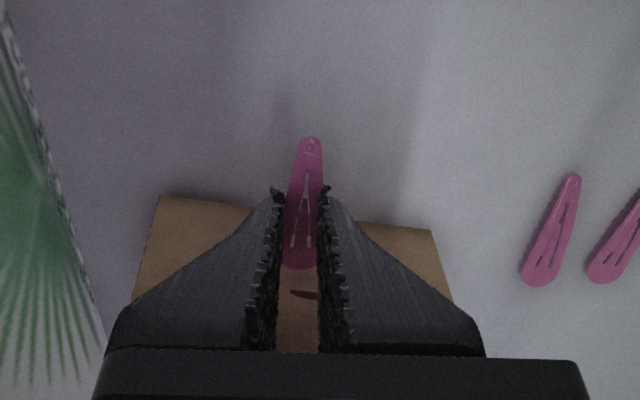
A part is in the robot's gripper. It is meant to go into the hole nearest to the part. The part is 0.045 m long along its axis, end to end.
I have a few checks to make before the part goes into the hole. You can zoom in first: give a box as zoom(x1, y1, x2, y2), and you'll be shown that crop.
zoom(120, 50, 390, 320)
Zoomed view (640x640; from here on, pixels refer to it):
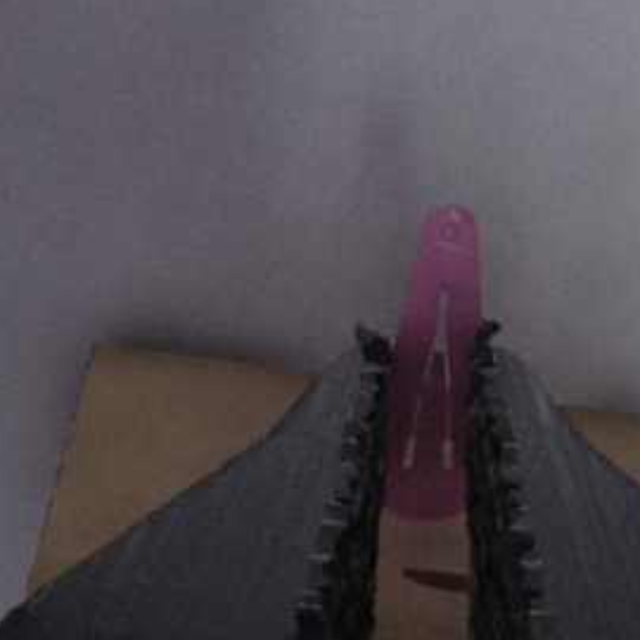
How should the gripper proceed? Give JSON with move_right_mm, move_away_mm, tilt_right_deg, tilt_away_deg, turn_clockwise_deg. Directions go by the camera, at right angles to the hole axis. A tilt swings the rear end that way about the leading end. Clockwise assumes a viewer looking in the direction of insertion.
{"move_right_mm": 5.9, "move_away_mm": -2.4, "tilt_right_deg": 4, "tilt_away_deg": 11, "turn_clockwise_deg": 0}
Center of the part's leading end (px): (422, 520)
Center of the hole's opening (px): (460, 582)
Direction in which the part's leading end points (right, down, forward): [-0.09, 0.73, 0.68]
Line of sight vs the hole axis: 50.9°
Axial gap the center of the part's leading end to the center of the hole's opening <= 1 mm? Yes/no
No
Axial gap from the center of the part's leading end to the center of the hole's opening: 5.9 mm
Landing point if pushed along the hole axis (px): (413, 559)
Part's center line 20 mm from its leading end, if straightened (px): (452, 378)
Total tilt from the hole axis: 12.1°
